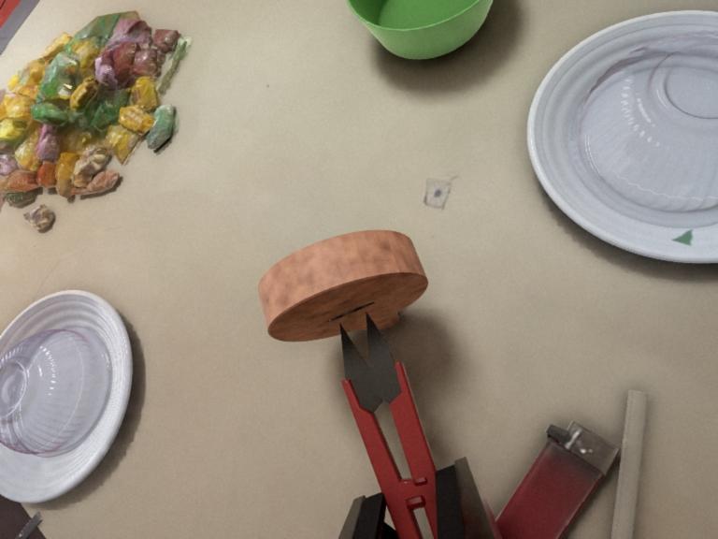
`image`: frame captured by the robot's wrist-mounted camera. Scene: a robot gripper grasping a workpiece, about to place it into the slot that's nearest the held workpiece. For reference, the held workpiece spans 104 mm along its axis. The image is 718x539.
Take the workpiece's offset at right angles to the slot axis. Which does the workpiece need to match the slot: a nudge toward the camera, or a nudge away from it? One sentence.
It needs a nudge away from the camera.
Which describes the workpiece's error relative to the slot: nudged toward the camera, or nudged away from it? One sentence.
It's nudged toward the camera.
